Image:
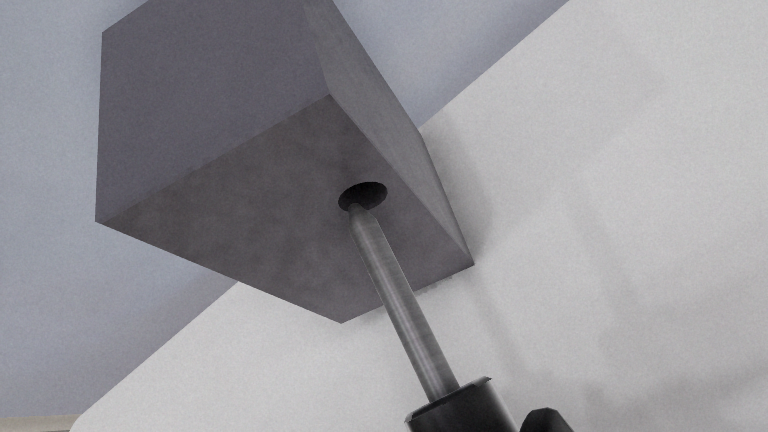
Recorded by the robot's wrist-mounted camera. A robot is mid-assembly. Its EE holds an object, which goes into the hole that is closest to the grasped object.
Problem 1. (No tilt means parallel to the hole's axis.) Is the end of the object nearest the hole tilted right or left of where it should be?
left
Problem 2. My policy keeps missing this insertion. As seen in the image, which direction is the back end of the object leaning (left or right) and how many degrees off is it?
Right, 9 degrees
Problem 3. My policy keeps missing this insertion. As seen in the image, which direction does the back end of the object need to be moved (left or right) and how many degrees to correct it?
Left, 9 degrees
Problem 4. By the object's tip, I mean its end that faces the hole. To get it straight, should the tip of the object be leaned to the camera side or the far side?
Lean it 10° to the far side.
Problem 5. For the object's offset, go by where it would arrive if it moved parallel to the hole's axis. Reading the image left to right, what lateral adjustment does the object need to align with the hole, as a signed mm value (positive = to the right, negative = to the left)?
+2.4 mm
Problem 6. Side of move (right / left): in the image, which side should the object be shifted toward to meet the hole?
Right
